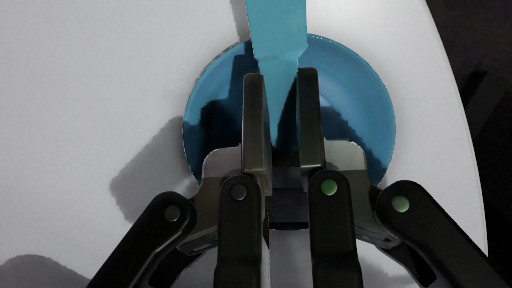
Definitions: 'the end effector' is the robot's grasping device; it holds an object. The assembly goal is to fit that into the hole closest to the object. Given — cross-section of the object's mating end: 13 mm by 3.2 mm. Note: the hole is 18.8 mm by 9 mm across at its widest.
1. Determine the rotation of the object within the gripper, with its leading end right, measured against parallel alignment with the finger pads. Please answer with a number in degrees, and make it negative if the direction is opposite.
1
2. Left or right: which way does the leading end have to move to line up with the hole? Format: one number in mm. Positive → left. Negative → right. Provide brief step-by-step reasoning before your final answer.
Leading end at (288, 149), hole at (288, 158)
Gap along the axis ≈ 1.9 mm
Pushed straight in, it lands at (288, 152)
Its miss has a component of 1.1 px right
Scale that way ≈ 2.36 px/mm
Offset = 1.1 / 2.36 = 0.5 mm
So: 0.5
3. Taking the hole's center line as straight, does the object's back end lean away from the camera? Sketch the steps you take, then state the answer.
Leading end at (288, 149)
50 mm back along its center line: (278, 66)
If it were straight, that would be at (276, 59)
The difference has a component of 6.8 px toward the camera
At about 2.05 px/mm, that's 6.8 / 2.05 = 3.3 mm
Its back end leans asin(3.3 / 50) = 4° that way, so its leading end points away from the camera
So: no
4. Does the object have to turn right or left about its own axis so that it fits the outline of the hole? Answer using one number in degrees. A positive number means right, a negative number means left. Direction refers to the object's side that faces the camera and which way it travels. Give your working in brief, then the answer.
Across its leading end, its midline runs from (278, 149) to (298, 149)
Matched to the hole, that would run from (278, 150) to (298, 149)
So it's rolled about 1° left
So: 1
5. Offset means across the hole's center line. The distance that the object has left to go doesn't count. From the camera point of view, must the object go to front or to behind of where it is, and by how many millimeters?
To front, 3.2 mm
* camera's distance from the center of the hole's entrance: 18.1 cm
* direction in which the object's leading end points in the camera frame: [0.13, 0.55, 0.82]
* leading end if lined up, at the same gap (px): (288, 155)
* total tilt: 4°
